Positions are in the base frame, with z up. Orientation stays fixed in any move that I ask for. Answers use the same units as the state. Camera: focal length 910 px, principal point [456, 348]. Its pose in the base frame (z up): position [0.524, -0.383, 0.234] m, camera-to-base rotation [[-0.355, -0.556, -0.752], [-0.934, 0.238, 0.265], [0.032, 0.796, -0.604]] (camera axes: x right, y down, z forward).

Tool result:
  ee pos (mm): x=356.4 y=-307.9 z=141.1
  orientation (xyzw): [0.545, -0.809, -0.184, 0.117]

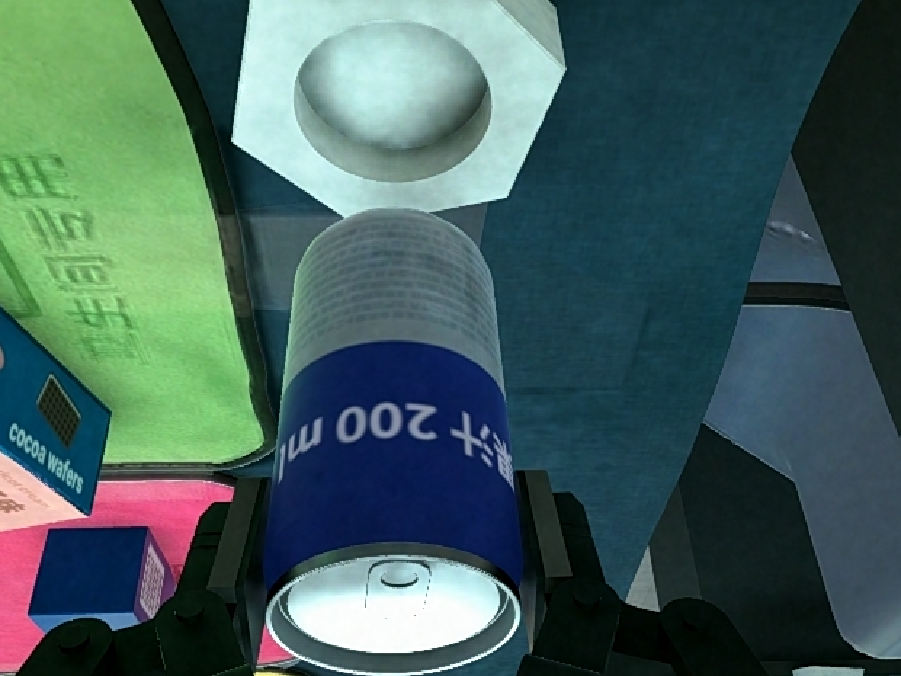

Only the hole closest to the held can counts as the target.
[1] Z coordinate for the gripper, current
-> 141.1
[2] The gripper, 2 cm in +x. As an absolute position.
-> x=376.4 y=-307.9 z=141.1
